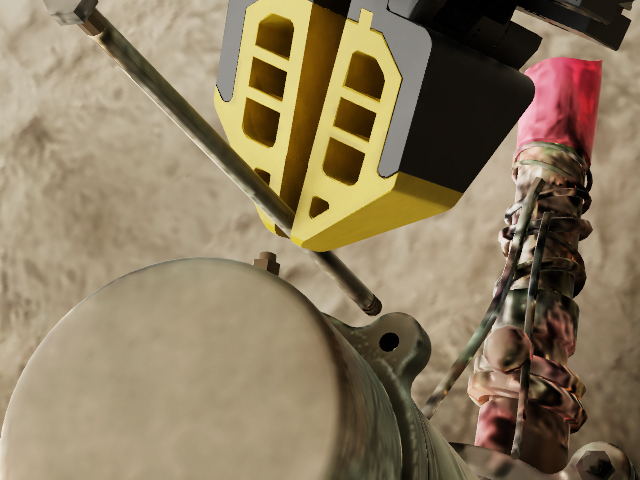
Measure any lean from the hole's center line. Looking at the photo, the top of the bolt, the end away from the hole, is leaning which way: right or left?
left

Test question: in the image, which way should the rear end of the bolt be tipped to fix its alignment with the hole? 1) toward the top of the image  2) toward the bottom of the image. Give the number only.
1

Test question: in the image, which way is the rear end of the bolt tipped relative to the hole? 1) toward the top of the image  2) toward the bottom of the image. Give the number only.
2

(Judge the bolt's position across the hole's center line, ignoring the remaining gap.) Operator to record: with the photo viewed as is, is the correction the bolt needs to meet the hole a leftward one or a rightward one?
Leftward

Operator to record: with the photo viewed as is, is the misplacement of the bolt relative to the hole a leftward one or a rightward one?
Rightward
